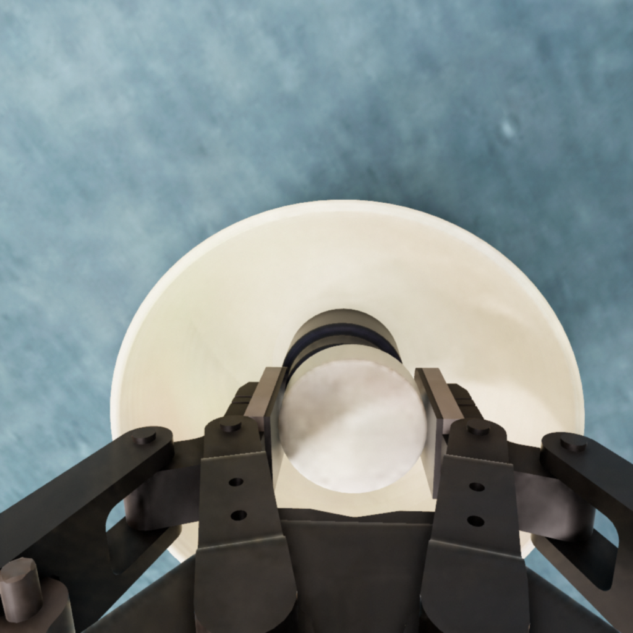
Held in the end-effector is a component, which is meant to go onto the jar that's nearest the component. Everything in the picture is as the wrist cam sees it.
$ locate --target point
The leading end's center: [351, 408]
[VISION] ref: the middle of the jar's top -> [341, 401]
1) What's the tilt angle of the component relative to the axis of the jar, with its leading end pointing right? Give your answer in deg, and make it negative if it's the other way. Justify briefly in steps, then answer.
Leading end at [351, 408]
10 mm back along its center line: [352, 425]
If it were straight, that would be at [351, 425]
The difference has a component of 0.2 px right
At about 3.69 px/mm, that's 0.2 / 3.69 = 0.1 mm
Its tail end leans asin(0.1 / 10) = 1° that way, so its leading end points left
=> -1

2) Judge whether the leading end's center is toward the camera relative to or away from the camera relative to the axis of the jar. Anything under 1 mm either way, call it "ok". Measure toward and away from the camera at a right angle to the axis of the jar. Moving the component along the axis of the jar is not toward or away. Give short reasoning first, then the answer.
Leading end at [351, 408], jar at [341, 401]
Gap along the axis ≈ 1.9 mm
Pushed straight on, it lands at [351, 405]
Its miss has a component of 4.4 px away from the camera
Scale that way ≈ 3.1 px/mm
Offset = 4.4 / 3.1 = 1.4 mm
=> away

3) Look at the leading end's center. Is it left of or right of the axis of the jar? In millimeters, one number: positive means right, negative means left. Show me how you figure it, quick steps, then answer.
Leading end at [351, 408], jar at [341, 401]
Gap along the axis ≈ 1.9 mm
Pushed straight on, it lands at [351, 405]
Its miss has a component of 9.9 px right
Scale that way ≈ 3.41 px/mm
Offset = 9.9 / 3.41 = 2.9 mm
=> +2.9

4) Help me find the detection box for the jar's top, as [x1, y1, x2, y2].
[284, 347, 399, 451]

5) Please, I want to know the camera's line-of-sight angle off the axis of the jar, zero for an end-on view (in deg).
26°

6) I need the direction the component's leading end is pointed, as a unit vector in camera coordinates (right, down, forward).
[0.06, -0.27, 0.96]

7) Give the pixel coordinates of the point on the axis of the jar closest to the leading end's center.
[341, 404]
